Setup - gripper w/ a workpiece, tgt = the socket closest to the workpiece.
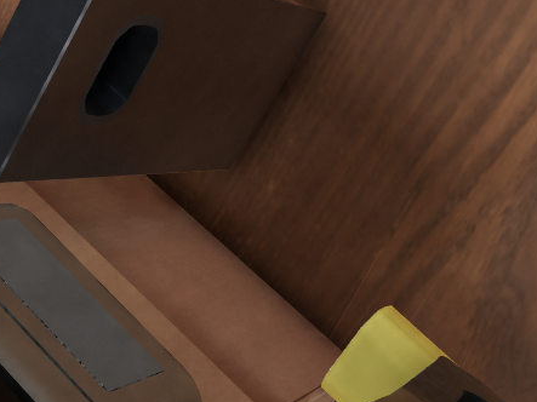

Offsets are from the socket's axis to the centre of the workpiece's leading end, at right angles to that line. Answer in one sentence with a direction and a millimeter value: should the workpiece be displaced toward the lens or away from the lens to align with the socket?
It should be displaced 4.8 mm toward the lens.
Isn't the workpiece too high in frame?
No
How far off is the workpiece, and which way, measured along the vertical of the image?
11.1 mm toward the bottom
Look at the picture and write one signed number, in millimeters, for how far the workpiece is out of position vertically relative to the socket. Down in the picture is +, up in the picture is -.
+11.1 mm
